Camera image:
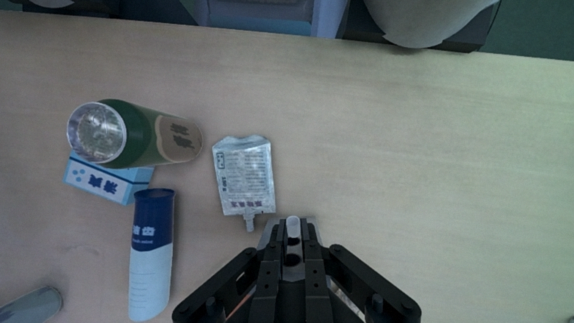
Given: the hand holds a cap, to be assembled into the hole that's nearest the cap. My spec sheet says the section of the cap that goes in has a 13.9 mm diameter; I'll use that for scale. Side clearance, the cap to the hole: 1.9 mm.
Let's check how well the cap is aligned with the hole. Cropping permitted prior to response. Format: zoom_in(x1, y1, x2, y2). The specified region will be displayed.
zoom_in(250, 170, 350, 270)
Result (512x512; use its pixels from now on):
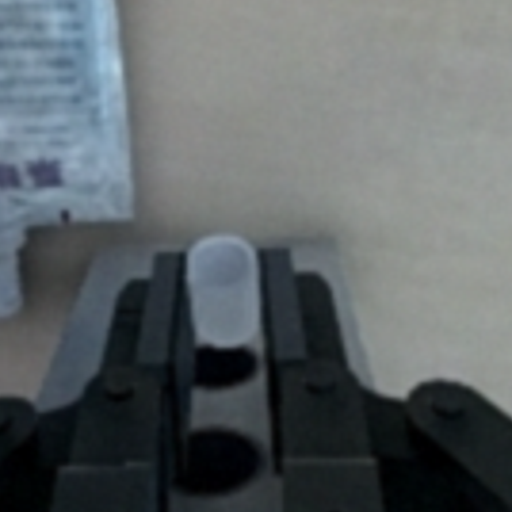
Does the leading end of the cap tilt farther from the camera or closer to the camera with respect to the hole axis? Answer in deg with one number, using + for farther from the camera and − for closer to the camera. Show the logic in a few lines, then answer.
If it were straight, the cap would be seen about 63° from end-on
It's seen about 40° from end-on
Its tail end leans 63 - 40 = 23° closer to the camera, so its leading end points farther from the camera
=> 23
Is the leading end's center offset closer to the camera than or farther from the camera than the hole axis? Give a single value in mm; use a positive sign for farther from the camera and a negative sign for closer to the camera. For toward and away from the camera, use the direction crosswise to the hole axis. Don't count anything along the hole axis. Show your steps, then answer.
Leading end at [226, 323], hole at [216, 365]
Gap along the axis ≈ 13.6 mm
Pushed straight in, it lands at [231, 386]
Its miss has a component of 22.4 px closer to the camera
Scale that way ≈ 2.57 px/mm
Offset = 22.4 / 2.57 = 8.7 mm
=> -8.7
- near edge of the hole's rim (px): [217, 388]
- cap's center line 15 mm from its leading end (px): [221, 270]
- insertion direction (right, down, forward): [0.07, 1.00, 0.07]
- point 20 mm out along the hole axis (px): [209, 275]
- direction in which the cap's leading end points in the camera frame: [0.08, 0.88, 0.46]
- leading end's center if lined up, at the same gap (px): [212, 304]
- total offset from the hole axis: 9.2 mm
